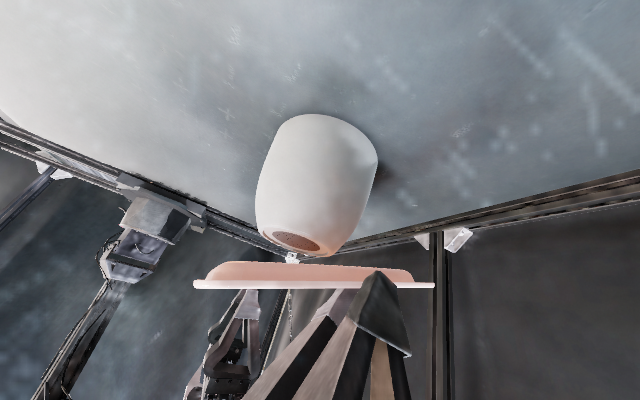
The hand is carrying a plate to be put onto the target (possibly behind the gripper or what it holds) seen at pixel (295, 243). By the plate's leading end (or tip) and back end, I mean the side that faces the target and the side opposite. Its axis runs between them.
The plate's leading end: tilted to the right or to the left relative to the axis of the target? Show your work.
Leading end at (287, 271)
10 mm back along its center line: (286, 282)
If it were straight, that would be at (283, 281)
The difference has a component of 2.9 px to the right
At about 1.06 px/mm, that's 2.9 / 1.06 = 2.7 mm
Its back end leans asin(2.7 / 10) = 16° that way, so its leading end points to the left
Answer: Left

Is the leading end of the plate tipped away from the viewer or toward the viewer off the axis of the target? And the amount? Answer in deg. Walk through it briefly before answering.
If it were straight, the plate would be seen about 84° from end-on
It's seen about 88° from end-on
Its back end leans 88 - 84 = 4° away from the viewer, so its leading end points toward the viewer
Answer: 4° toward

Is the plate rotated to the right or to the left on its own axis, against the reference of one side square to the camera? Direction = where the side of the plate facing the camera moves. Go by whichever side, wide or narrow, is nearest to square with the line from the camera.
Right

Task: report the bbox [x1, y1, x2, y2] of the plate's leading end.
[208, 258, 421, 274]

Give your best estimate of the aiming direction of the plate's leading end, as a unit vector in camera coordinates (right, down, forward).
[0.01, -0.93, 0.37]

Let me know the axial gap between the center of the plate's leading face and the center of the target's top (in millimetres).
24.4

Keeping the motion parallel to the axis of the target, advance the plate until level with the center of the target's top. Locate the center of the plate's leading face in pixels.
(295, 247)

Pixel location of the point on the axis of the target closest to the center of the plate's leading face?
(286, 269)

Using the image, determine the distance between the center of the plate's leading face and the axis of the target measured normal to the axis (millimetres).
13.1
